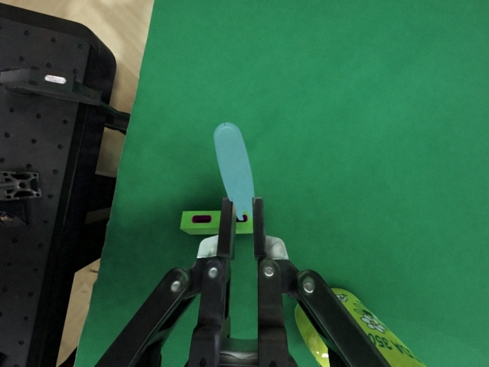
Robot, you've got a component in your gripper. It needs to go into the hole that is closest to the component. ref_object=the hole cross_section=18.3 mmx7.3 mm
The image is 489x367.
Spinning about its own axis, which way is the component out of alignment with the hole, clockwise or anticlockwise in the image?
It's out anticlockwise.

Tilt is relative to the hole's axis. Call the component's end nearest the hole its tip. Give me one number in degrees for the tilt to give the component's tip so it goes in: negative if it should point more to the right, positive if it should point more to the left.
+5°

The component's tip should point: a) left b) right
a

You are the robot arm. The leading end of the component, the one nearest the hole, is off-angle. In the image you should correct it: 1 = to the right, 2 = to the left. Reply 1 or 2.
2

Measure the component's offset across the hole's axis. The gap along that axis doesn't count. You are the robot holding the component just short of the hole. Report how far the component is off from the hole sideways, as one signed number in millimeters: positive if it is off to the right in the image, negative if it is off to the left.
+8.4 mm

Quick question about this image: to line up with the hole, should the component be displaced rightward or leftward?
It should be displaced leftward.

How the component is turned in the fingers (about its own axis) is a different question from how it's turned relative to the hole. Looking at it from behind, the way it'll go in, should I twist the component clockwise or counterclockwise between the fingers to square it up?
clockwise
